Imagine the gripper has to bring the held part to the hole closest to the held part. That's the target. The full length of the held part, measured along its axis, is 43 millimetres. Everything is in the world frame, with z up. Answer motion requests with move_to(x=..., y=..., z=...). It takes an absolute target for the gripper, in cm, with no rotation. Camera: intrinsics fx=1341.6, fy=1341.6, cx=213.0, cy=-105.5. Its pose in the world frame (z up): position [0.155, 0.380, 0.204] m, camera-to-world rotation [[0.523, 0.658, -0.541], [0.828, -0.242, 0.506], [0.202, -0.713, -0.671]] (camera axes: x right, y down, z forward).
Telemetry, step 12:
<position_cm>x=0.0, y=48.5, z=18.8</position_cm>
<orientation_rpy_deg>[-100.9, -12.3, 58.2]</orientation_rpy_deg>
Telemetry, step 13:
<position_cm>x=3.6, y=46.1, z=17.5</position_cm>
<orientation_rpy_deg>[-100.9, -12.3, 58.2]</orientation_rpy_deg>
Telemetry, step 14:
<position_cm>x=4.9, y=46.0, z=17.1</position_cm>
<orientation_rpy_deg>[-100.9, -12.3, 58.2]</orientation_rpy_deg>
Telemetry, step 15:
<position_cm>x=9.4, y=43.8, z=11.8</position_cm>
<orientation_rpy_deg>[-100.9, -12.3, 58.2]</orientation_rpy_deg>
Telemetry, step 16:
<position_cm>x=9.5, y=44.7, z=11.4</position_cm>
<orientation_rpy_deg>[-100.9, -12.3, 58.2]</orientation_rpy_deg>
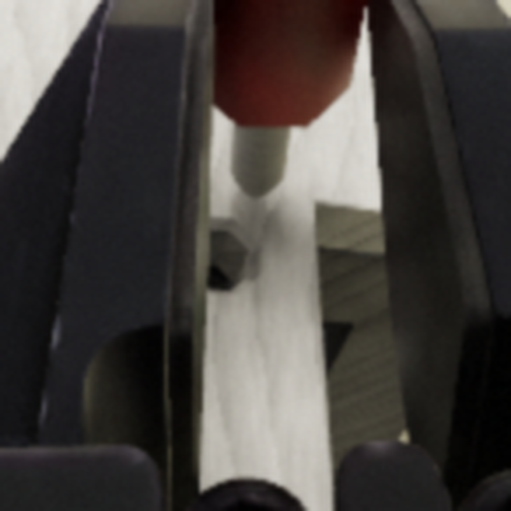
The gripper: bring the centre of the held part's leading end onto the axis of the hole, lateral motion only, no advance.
move_to(x=9.9, y=44.0, z=11.4)
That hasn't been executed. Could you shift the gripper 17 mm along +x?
move_to(x=11.2, y=44.7, z=11.4)
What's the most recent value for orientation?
[-100.9, -12.3, 58.2]
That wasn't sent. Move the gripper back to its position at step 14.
move_to(x=4.9, y=46.0, z=17.1)
